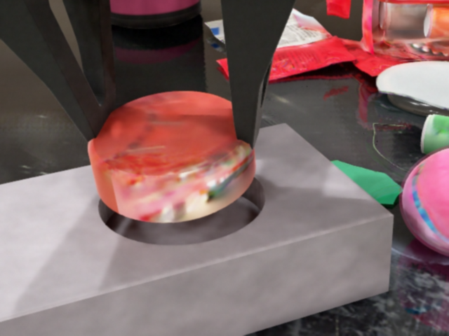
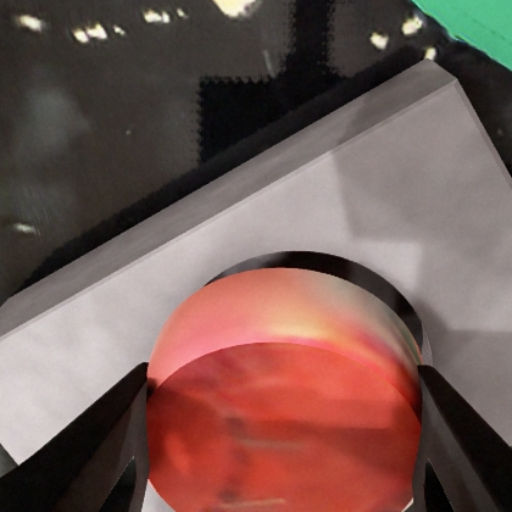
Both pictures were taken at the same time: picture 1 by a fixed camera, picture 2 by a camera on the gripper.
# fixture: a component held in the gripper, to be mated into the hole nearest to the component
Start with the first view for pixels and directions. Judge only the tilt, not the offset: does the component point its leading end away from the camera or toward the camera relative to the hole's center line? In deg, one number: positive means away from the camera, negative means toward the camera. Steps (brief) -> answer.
Leading end at (176, 175)
10 mm back along its center line: (172, 150)
If it were straight, that would be at (174, 148)
The difference has a component of 1.8 px toward the camera
At about 1.39 px/mm, that's 1.8 / 1.39 = 1.3 mm
Its tail end leans asin(1.3 / 10) = 7° that way, so its leading end points away from the camera
=> 7
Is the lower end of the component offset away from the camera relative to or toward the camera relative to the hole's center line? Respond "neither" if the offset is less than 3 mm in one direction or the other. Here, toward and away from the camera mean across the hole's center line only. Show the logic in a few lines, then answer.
The first view: leading end at (176, 175), hole at (182, 198)
The second view: leading end at (287, 374), hole at (299, 371)
Let g be the gap along the axis, d the offset away from the first view's camera, and s the offset to the right in the first view
s ≈ -1.2 mm
In the first view it looks 7.6 mm out along the axis: 0.86 g + 0.5 d = 7.6
In the second view it looks 0.5 mm out along the axis: 0.59 g - 0.77 d - 0.22 s = 0.5
Solving: g = 6.2 mm, d = 4.5 mm
=> away
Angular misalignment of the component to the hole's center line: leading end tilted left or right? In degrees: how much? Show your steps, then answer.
Leading end at (176, 175)
10 mm back along its center line: (172, 150)
If it were straight, that would be at (174, 148)
The difference has a component of 1.7 px left
At about 3.12 px/mm, that's 1.7 / 3.12 = 0.5 mm
Its tail end leans asin(0.5 / 10) = 3° that way, so its leading end points right
=> right, 3 degrees
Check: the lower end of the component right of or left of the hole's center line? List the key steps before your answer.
Leading end at (176, 175), hole at (182, 198)
Gap along the axis ≈ 6.2 mm
Pushed straight in, it lands at (177, 192)
Its miss has a component of 3.6 px left
Scale that way ≈ 3.04 px/mm
Offset = 3.6 / 3.04 = 1.2 mm
=> left
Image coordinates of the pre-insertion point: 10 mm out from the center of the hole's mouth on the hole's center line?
(179, 171)
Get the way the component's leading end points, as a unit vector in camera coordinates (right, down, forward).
[0.09, 0.81, 0.58]
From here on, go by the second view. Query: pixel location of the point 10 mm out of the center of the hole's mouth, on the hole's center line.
(298, 405)
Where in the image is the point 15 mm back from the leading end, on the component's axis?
(281, 440)
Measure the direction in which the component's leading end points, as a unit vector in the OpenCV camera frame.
[0.05, -0.37, 0.93]
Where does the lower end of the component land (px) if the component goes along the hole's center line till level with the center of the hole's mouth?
(288, 354)
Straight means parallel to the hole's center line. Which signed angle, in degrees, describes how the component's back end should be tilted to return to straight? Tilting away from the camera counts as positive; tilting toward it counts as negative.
-8°
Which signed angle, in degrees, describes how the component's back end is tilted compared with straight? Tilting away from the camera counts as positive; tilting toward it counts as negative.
+8°
